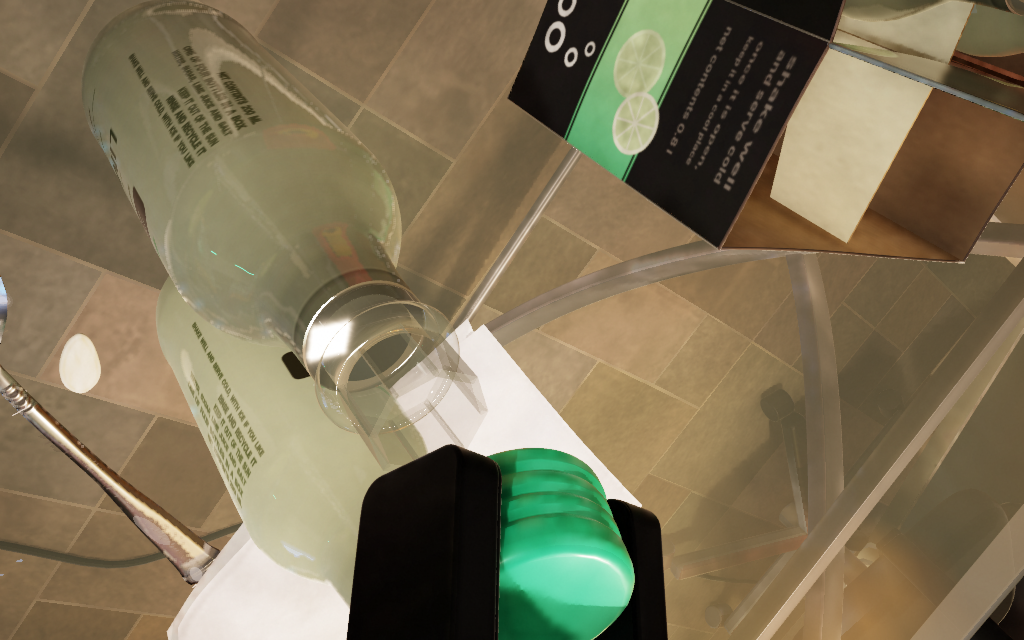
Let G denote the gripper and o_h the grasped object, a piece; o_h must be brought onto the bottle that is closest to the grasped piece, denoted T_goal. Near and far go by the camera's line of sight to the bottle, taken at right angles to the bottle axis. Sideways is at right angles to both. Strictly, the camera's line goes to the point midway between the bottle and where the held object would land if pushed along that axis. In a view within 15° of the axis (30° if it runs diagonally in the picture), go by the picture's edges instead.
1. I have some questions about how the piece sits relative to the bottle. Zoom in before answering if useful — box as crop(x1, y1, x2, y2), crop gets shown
crop(320, 270, 690, 640)
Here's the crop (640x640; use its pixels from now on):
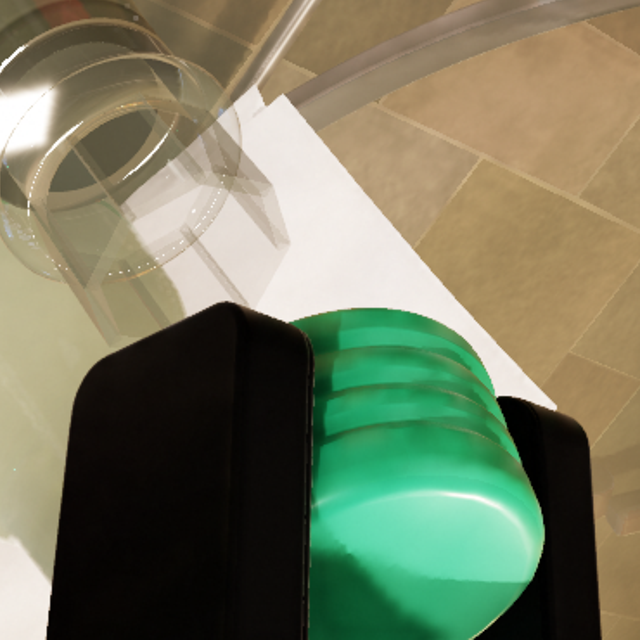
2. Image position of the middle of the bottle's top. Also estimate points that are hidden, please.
(191, 266)
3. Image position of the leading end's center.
(329, 414)
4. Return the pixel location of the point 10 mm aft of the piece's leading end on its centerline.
(360, 515)
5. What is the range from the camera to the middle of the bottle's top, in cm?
15.3 cm
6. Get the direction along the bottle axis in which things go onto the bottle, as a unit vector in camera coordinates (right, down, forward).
[-0.50, -0.50, 0.71]
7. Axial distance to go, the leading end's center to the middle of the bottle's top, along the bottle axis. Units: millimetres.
22.8 mm
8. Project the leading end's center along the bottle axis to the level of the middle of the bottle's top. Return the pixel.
(204, 252)
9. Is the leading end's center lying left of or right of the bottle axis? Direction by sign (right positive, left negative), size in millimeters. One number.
1.7
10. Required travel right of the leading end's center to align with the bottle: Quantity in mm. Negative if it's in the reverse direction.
-1.7
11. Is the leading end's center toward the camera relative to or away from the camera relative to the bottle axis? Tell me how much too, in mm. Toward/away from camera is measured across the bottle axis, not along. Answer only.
0.3 mm toward
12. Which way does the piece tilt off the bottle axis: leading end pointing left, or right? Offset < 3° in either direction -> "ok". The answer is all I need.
Right
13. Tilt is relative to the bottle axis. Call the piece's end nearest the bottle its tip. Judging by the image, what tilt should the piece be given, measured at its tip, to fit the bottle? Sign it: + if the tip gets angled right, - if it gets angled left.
-16°
